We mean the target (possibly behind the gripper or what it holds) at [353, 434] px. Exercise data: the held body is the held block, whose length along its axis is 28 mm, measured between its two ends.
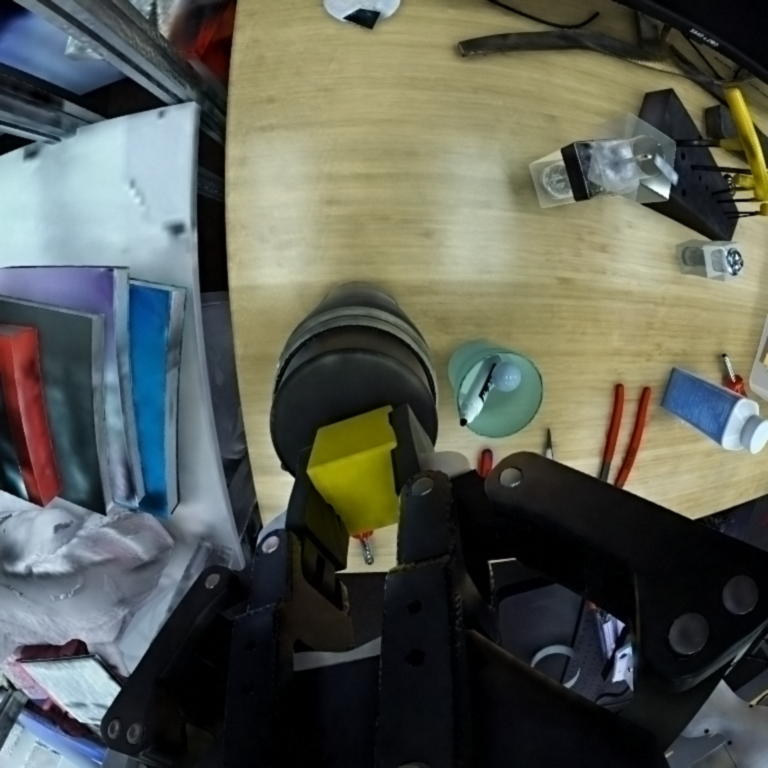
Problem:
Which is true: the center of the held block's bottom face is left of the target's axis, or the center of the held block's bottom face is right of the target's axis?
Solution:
right

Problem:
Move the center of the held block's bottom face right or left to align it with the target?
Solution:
left

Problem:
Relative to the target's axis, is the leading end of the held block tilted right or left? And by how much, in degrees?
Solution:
0 degrees

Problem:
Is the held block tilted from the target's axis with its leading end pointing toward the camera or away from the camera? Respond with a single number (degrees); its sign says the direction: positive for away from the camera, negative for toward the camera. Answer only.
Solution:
0

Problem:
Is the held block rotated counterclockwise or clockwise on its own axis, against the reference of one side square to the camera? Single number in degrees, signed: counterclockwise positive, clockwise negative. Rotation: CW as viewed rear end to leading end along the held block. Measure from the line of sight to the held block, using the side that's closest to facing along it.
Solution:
20

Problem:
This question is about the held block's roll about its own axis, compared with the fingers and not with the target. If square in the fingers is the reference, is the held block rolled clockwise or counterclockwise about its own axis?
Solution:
clockwise
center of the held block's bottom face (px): (367, 448)
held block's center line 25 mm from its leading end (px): (368, 488)
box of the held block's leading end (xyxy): [317, 401, 416, 490]
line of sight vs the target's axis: 26 degrees
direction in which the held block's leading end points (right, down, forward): [-0.05, -0.32, 0.95]
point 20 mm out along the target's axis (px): (351, 461)
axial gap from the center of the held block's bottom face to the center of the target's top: 9.9 mm
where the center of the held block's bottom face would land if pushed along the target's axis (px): (367, 436)
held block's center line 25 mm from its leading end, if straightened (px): (369, 489)
